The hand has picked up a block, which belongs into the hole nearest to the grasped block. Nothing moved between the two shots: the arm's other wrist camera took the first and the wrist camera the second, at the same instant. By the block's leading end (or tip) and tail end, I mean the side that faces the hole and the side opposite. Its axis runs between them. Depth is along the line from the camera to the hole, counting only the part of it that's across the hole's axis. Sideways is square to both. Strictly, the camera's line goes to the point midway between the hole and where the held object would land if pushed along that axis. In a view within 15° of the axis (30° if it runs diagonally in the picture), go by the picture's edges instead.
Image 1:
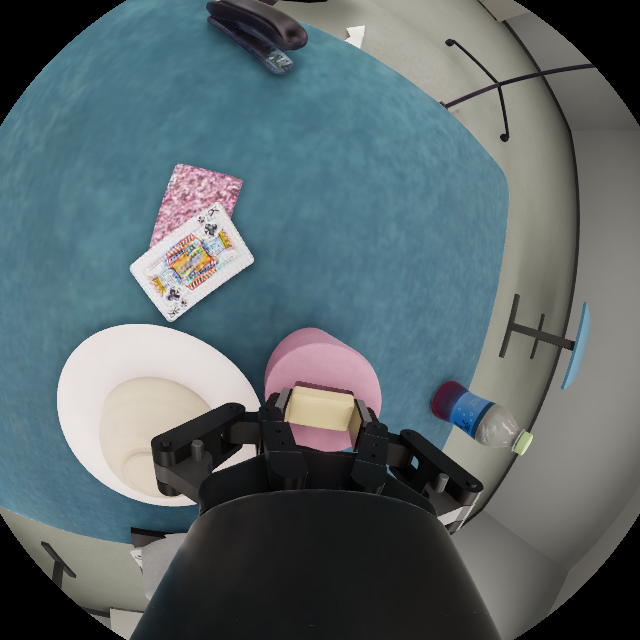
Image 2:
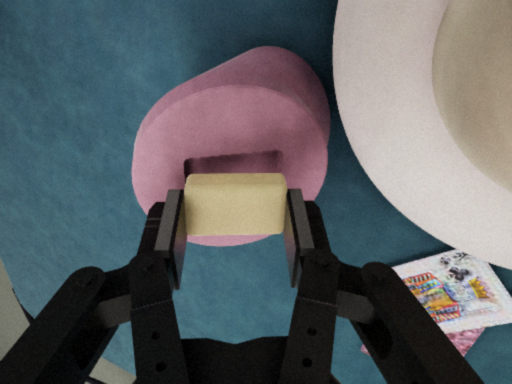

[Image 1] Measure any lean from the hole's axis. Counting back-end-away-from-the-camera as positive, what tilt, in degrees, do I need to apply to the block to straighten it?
-9 degrees
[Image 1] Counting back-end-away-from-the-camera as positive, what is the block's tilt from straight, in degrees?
9 degrees
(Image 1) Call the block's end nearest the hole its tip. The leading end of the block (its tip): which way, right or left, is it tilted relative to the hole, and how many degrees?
Left, 10°
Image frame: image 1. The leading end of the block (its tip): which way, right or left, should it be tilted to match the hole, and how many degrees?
Right, 10°
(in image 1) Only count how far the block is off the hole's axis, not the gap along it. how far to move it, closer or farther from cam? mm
farther, 3.0 mm
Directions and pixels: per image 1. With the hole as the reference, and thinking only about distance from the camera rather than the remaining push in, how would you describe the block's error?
Closer to the camera than the target
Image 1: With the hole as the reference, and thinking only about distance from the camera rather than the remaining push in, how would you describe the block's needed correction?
Further from the camera
